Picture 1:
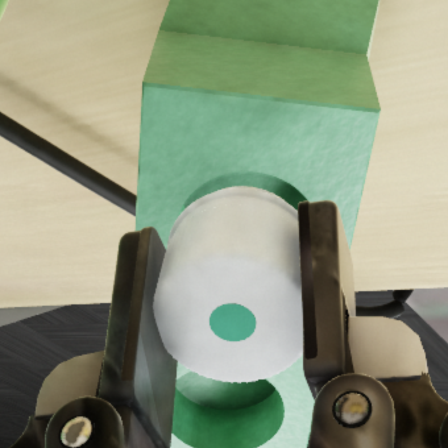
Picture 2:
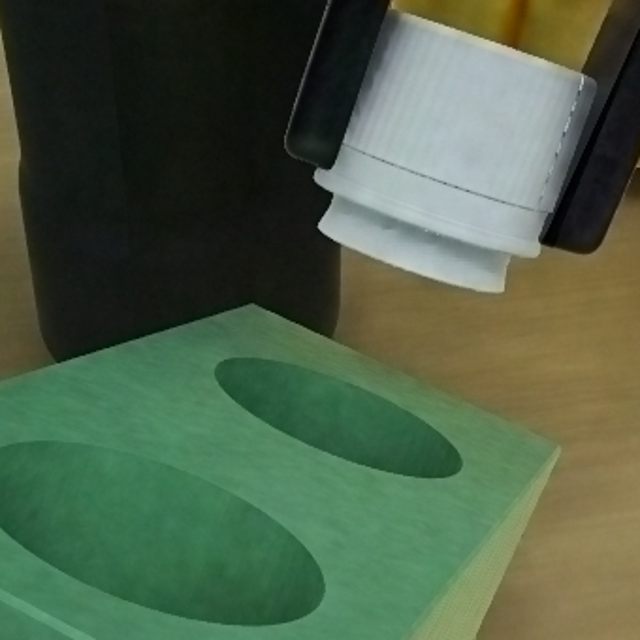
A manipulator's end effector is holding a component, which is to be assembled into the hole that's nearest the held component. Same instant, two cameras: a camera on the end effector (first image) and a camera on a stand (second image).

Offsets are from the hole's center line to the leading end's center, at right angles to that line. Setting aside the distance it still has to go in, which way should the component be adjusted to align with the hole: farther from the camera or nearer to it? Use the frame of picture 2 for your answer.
Nearer
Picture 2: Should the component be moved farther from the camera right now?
No
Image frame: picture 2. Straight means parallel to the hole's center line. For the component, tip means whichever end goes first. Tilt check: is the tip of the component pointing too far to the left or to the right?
right
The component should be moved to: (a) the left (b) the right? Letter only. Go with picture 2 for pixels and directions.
a
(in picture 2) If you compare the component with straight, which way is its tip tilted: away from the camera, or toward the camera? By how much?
Toward the camera, 2.6 degrees
